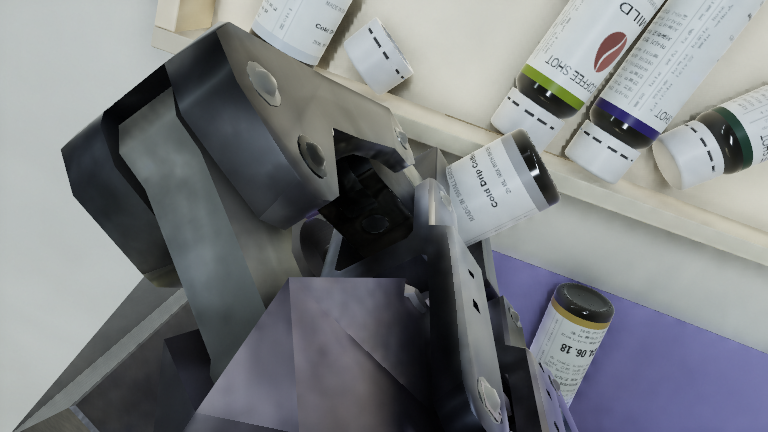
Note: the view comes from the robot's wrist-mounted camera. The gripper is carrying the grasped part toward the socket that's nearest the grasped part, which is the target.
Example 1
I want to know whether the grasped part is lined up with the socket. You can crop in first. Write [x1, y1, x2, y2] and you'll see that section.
[270, 42, 660, 432]
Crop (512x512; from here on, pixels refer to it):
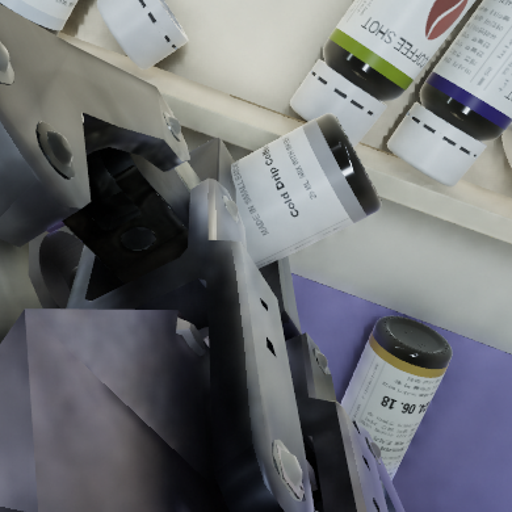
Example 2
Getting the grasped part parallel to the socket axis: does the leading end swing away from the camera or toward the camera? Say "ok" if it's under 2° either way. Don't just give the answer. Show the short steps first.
If it were straight, the grasped part would be seen about 56° from end-on
It's seen about 65° from end-on
Its tail end leans 65 - 56 = 9° away from the camera, so its leading end points toward the camera
Answer: away
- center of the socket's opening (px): (74, 276)
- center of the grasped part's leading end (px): (89, 297)
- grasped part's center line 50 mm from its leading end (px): (273, 202)
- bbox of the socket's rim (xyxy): [39, 230, 107, 323]
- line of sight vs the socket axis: 56°
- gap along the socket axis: 1.3 mm
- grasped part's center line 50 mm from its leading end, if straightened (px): (268, 207)
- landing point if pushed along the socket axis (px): (85, 299)
